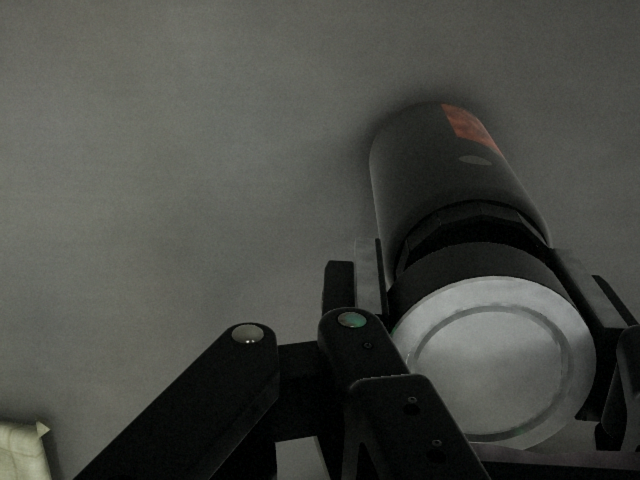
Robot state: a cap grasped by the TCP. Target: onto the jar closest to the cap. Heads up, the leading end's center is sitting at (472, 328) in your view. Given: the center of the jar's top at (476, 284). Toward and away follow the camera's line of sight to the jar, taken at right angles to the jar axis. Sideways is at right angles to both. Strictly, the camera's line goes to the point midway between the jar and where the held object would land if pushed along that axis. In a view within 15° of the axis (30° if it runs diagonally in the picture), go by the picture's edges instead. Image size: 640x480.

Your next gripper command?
Tilt the cap's rear end 3 degrees away from the camera, pivoting on its leading end. Move the cap 4.0 mm right and 2.0 mm towards the camera. Then push it straight on.
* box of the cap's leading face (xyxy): [376, 241, 569, 406]
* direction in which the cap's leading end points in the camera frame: [0.03, -0.41, 0.91]
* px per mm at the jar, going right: 4.4
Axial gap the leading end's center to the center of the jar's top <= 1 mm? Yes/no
no
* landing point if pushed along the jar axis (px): (461, 296)
